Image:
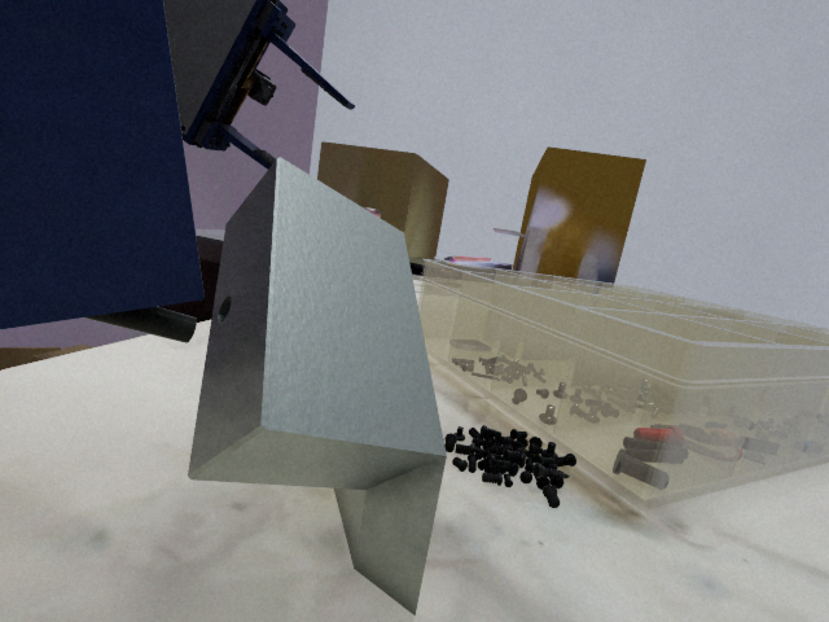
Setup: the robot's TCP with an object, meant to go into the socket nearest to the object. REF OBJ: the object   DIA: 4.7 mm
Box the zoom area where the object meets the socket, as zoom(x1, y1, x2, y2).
zoom(110, 270, 260, 420)
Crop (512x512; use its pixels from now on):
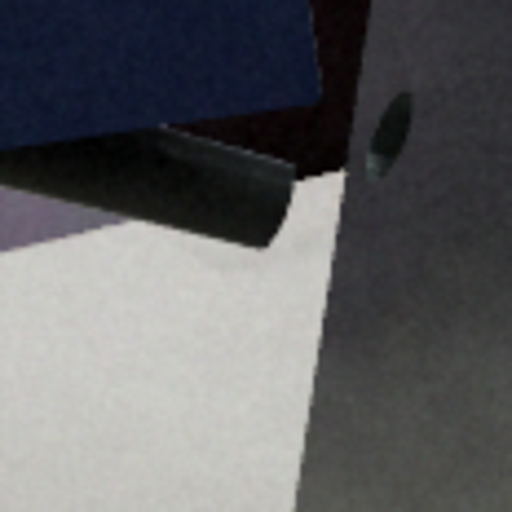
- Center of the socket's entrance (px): (389, 136)
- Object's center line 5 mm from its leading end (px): (172, 179)
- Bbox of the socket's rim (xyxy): [366, 90, 413, 183]
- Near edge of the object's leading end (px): (287, 211)
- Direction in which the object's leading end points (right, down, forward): [0.70, 0.31, 0.65]
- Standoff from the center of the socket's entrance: 6 mm
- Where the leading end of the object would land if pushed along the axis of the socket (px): (383, 237)
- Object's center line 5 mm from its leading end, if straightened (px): (172, 178)
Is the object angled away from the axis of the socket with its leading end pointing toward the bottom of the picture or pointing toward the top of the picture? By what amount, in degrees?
Up, 1°
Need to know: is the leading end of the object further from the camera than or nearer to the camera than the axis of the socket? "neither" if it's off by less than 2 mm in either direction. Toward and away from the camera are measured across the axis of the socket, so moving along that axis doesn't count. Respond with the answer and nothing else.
Nearer
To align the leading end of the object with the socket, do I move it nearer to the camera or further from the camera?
Further
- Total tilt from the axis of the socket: 1°
